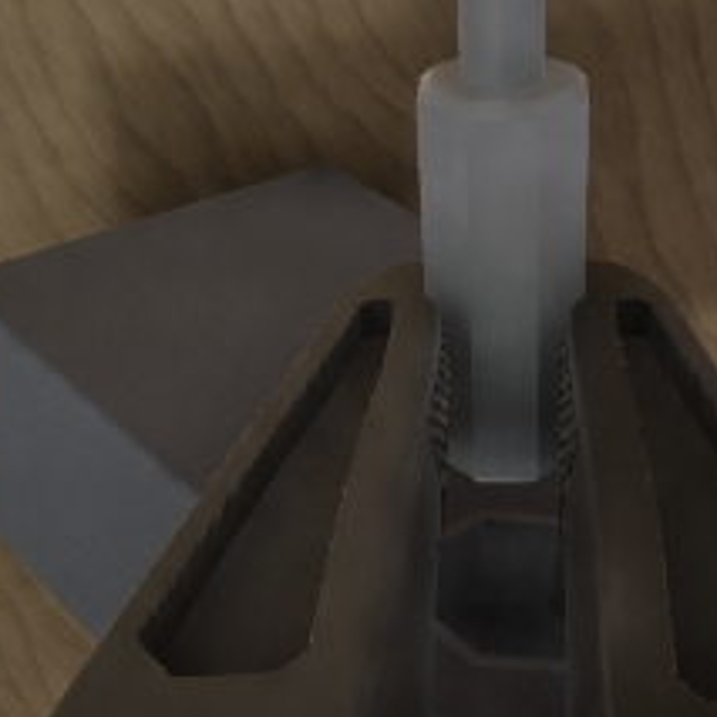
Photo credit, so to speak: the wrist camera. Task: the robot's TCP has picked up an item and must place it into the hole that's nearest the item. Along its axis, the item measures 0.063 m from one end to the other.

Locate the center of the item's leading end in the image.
(507, 446)

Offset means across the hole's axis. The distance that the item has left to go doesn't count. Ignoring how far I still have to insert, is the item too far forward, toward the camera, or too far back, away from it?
It's too far back.

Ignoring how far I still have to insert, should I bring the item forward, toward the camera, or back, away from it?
I should bring it forward.

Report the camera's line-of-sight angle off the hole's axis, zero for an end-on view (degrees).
47.9°

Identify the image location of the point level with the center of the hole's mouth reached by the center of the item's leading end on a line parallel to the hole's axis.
(495, 543)

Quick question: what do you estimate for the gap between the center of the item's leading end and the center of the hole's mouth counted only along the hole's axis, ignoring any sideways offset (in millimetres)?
10.6 mm

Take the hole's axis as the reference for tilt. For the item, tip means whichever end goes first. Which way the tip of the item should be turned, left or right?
It should be turned to the left.

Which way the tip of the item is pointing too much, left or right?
It points too much to the right.

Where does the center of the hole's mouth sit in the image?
(522, 585)

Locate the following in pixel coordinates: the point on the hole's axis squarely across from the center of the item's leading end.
(536, 487)

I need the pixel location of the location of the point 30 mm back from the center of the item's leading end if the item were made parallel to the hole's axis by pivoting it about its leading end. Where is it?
(548, 107)
